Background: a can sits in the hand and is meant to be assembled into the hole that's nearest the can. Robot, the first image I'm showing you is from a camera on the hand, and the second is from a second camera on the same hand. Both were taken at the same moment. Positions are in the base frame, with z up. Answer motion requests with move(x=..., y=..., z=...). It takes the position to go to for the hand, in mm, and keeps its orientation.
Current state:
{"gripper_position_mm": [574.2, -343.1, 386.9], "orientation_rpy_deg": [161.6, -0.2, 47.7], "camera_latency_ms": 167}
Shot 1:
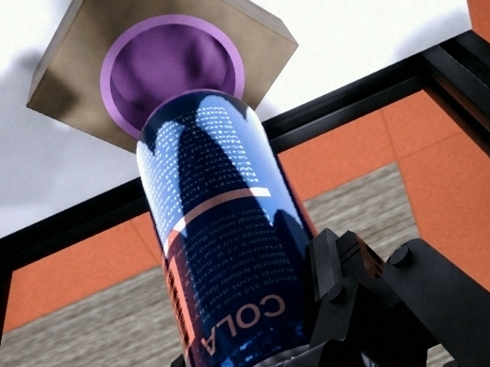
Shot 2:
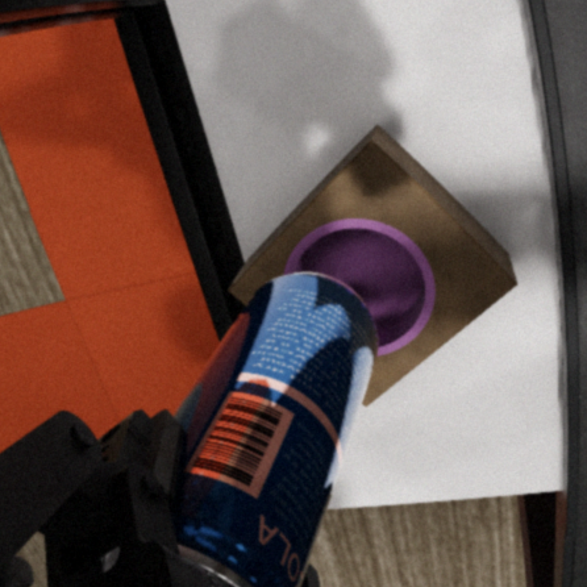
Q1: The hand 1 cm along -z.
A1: move(x=574.2, y=-343.1, z=376.9)
